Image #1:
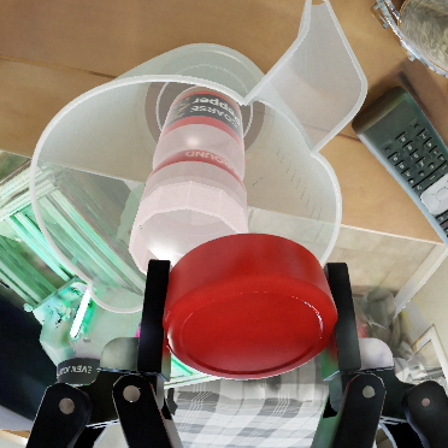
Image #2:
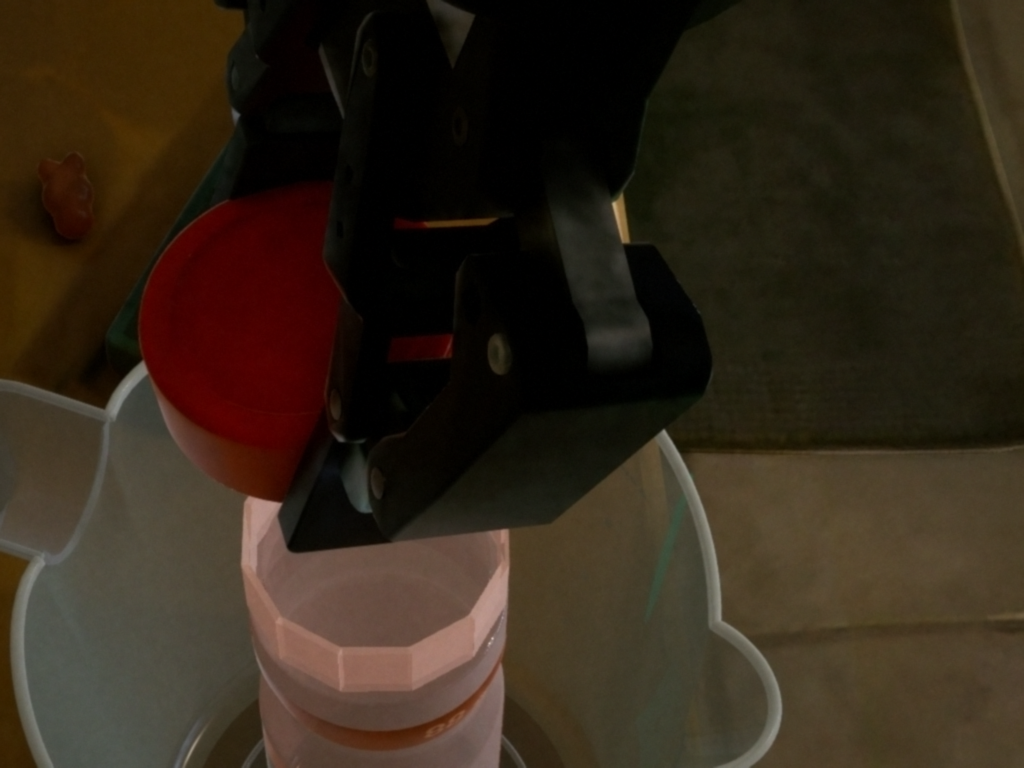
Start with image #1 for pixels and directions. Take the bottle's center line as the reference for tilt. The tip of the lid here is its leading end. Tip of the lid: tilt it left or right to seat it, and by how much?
Right by 2°
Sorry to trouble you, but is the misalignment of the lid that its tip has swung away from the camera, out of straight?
Yes
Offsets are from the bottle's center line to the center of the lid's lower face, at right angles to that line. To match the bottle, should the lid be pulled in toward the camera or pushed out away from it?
Pushed out
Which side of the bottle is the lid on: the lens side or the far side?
the lens side
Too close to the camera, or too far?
Too close.
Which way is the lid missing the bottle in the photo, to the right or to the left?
It's missing it to the right.
